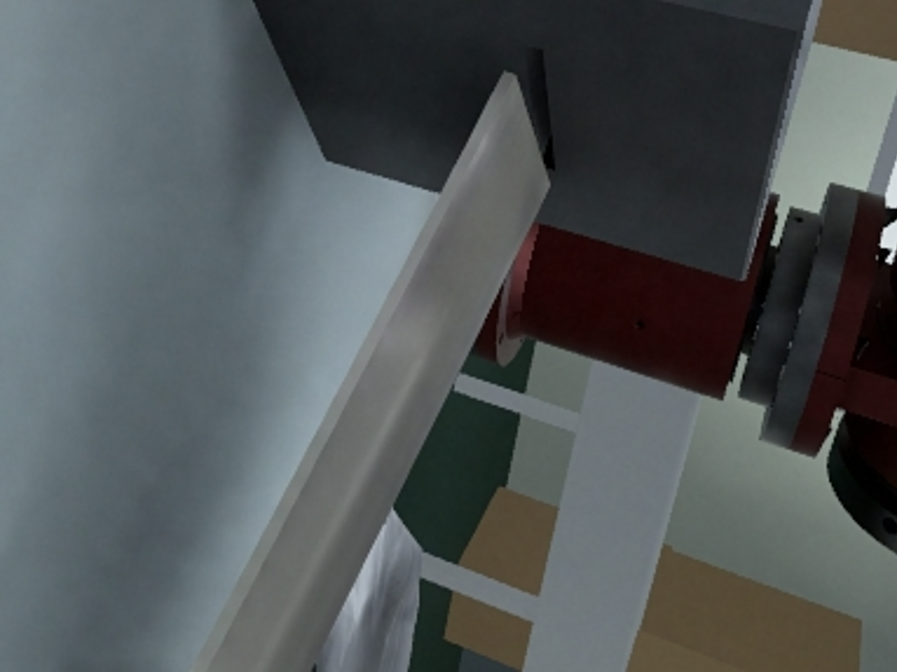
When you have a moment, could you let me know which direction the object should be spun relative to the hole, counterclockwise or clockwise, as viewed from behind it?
Clockwise
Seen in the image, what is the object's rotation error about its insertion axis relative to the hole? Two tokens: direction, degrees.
anticlockwise 4.1
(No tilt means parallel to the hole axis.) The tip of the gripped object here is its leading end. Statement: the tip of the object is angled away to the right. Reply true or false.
true
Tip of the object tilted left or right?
Right
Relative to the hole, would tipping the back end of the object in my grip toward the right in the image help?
Yes
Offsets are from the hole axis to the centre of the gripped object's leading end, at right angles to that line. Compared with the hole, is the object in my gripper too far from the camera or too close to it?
It's too far from the camera.
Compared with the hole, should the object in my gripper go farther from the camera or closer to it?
It should go closer to the camera.
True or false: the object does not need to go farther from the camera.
True
